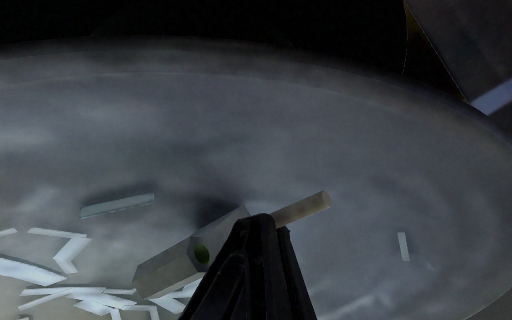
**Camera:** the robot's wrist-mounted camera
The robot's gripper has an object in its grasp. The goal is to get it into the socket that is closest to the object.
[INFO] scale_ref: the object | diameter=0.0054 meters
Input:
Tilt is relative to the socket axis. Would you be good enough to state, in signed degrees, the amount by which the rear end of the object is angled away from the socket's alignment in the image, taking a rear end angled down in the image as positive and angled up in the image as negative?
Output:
+3°
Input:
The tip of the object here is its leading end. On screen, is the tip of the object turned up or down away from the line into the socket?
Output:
up
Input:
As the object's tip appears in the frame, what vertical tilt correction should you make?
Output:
Tip tilted down
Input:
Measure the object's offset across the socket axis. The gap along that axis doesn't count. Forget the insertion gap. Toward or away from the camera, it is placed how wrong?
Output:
Too far away from the camera
